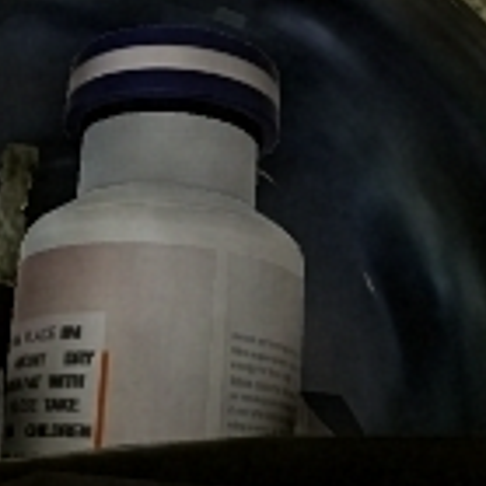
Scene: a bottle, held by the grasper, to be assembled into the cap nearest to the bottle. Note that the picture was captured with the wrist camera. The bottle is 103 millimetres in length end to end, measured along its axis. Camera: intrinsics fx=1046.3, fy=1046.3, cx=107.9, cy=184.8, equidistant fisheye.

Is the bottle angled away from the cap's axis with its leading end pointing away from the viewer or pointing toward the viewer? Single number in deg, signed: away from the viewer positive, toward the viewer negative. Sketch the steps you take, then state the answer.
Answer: If it were straight, the bottle would be seen about 69° from end-on
It's seen about 69° from end-on
Its tail end leans 69 - 69 = 0°
Answer: 0
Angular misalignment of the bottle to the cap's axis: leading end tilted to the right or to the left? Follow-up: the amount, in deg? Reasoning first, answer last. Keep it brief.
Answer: Leading end at [169, 146]
50 mm back along its center line: [150, 422]
If it were straight, that would be at [152, 422]
The difference has a component of 1.6 px to the left
At about 5.93 px/mm, that's 1.6 / 5.93 = 0.3 mm
Its tail end leans asin(0.3 / 50) = 0° that way
Answer: 0 degrees
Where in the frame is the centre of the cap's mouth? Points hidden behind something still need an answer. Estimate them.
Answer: [171, 136]
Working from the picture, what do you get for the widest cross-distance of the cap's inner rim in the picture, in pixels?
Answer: 190 px
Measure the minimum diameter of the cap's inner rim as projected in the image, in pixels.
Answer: 71 px
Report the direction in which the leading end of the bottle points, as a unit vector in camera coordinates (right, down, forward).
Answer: [0.08, -0.94, 0.32]
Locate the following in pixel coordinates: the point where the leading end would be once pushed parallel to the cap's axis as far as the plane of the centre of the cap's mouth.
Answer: [170, 132]
